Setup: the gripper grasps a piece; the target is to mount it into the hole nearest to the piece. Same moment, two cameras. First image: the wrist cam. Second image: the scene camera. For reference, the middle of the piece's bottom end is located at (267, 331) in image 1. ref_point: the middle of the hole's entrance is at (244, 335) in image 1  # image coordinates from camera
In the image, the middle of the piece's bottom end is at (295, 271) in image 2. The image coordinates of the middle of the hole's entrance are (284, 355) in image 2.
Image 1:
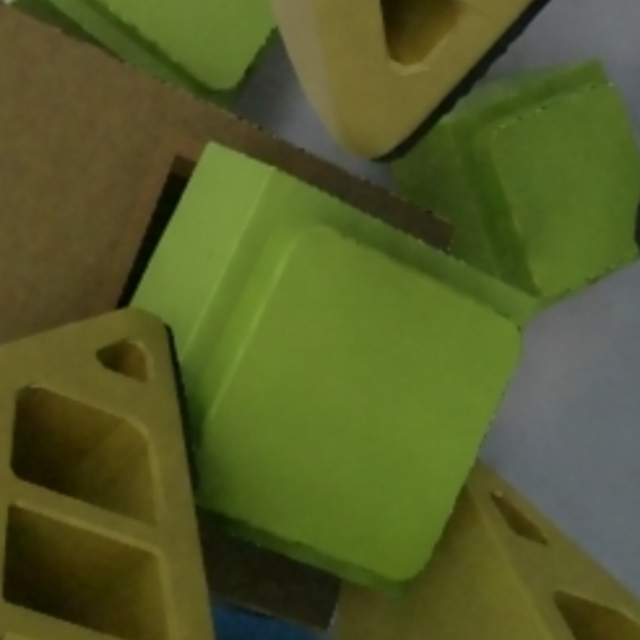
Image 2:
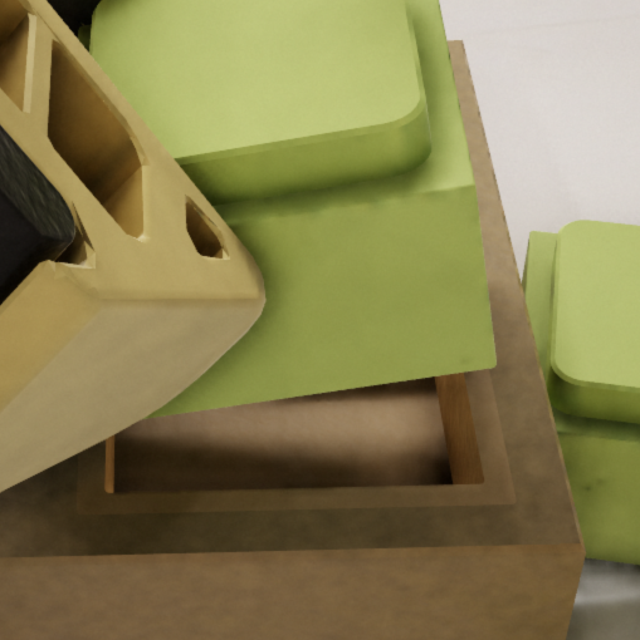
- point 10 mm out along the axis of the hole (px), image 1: (283, 346)
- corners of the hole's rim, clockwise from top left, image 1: (176, 152), (397, 256), (312, 516), (68, 425)
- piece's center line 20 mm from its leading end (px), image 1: (344, 393)
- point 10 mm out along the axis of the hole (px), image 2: (286, 274)
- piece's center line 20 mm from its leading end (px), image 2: (255, 88)
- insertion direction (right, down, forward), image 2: [0.01, 0.72, 0.69]
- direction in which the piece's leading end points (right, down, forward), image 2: [0.20, 0.71, 0.67]
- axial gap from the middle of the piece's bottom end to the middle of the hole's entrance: 8.8 mm
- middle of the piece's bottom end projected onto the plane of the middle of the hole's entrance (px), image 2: (292, 342)
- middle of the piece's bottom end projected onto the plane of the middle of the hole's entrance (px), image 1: (234, 322)
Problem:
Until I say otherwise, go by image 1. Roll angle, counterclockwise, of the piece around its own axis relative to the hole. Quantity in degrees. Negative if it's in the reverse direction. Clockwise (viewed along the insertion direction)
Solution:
-1
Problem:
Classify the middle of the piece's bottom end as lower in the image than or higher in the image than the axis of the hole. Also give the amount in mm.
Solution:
higher, 1.1 mm
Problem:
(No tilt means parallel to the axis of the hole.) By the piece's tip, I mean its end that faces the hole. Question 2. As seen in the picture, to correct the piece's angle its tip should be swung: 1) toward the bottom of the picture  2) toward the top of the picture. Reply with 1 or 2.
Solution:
1
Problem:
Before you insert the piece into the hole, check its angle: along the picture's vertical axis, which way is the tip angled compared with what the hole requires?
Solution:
Up
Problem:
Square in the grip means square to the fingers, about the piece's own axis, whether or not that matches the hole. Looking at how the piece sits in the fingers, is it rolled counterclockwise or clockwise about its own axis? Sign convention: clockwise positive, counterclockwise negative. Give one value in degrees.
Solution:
1
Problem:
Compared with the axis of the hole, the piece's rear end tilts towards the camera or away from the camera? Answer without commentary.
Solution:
towards
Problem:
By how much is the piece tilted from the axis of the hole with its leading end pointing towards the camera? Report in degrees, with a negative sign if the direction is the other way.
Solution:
-2
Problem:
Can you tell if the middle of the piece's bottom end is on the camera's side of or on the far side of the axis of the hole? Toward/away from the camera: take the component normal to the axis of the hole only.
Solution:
camera's side
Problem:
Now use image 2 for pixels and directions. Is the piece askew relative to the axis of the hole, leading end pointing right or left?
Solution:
right
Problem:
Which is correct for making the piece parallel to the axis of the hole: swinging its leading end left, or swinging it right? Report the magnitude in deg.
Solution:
left, 11 degrees
